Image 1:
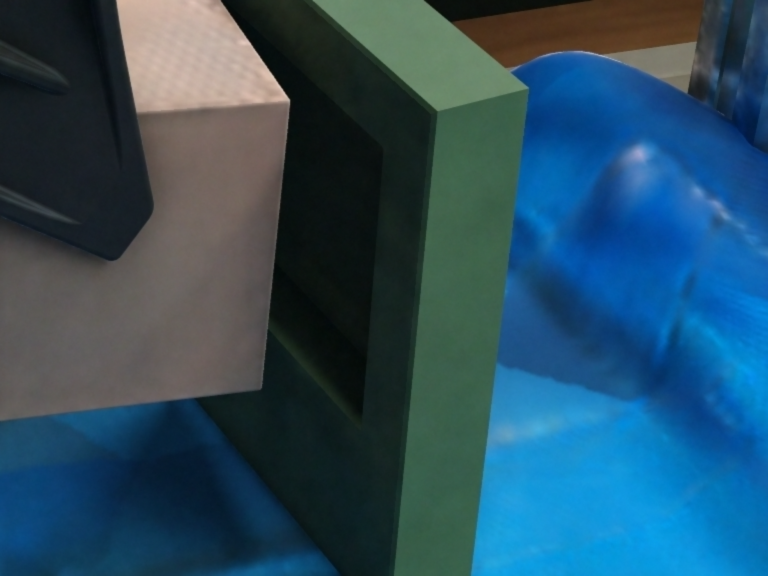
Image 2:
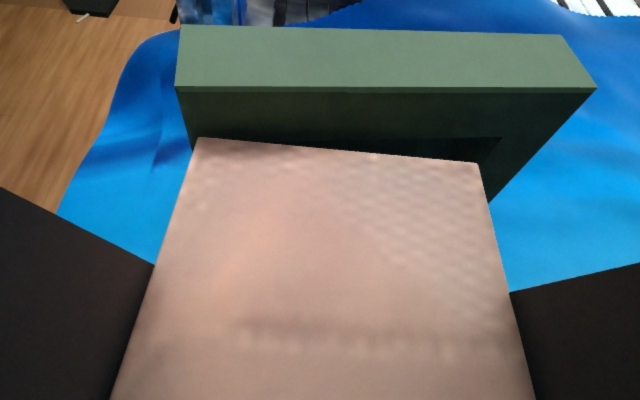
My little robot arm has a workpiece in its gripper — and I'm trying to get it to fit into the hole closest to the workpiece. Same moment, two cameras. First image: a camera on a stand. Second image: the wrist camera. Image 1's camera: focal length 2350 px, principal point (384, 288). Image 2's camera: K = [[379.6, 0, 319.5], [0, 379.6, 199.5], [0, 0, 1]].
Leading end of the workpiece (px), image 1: (226, 170)
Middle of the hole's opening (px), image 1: (290, 212)
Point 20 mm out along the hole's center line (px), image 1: (194, 238)
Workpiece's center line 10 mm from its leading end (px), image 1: (174, 175)
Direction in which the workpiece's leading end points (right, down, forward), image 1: [0.93, -0.10, 0.36]
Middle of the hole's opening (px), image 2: (358, 207)
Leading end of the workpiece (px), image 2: (325, 224)
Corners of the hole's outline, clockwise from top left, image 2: (252, 141), (503, 136), (418, 245), (259, 255)
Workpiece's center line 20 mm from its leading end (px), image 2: (321, 296)
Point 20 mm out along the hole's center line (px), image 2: (370, 272)
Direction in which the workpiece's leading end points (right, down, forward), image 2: [0.06, -0.81, 0.58]
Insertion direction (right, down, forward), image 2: [-0.12, -0.85, 0.51]
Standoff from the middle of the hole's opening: 7.6 mm
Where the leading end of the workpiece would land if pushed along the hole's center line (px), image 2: (322, 200)
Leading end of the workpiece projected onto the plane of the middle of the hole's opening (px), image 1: (262, 161)
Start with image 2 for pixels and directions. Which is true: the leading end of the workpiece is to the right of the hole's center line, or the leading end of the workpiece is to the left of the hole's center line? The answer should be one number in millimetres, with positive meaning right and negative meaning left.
-9.8
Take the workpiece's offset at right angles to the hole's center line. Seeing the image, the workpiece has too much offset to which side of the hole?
The left
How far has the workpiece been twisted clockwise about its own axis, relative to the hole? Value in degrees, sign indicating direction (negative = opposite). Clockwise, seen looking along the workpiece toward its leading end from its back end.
-1
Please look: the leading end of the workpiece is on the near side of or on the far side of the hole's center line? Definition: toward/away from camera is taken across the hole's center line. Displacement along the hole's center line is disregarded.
Near side
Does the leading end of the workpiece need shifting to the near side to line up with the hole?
No
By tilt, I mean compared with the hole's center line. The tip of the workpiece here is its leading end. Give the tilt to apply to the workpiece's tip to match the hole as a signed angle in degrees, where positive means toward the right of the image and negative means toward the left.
-9°
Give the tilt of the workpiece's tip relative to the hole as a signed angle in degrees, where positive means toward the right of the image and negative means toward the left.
+9°
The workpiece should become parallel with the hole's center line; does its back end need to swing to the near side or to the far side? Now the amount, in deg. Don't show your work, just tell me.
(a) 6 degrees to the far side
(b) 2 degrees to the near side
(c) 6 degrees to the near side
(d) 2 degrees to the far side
a
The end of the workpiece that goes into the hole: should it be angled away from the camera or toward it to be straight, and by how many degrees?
Toward the camera, 6°
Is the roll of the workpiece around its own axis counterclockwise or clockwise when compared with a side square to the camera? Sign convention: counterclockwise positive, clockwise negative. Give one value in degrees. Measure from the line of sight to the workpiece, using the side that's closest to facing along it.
-4
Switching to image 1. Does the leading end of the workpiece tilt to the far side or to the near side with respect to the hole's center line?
Near side
